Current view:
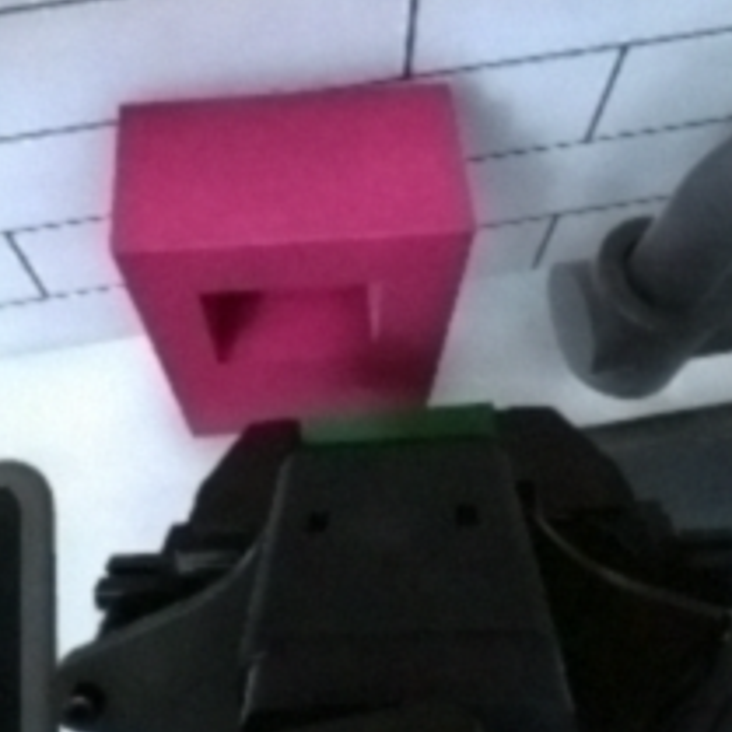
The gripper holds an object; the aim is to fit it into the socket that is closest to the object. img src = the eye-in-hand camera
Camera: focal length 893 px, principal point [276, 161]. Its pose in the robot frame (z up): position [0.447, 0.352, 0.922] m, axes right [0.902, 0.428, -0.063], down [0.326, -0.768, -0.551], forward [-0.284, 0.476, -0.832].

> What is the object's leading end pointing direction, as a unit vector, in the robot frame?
[-0.46, 0.86, 0.22]

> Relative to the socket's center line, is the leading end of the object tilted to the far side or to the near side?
Near side

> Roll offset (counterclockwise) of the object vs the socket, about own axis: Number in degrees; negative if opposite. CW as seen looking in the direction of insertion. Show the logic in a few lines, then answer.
Across its leading end, its midline runs from [311, 424] to [486, 410]
Matched to the socket, that would run from [310, 423] to [484, 411]
So it's rolled about 6° counterclockwise
Answer: 6

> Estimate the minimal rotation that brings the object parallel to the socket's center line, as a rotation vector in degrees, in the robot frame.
[-11, -6, 0]

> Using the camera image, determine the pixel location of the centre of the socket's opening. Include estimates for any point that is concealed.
[293, 326]

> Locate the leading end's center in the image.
[397, 417]

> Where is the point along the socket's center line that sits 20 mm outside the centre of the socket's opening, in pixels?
[298, 415]

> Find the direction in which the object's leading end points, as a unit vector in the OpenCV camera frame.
[-0.06, -0.93, 0.36]

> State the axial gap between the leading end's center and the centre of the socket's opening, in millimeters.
21.6

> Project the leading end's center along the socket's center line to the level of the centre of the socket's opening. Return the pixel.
[385, 321]
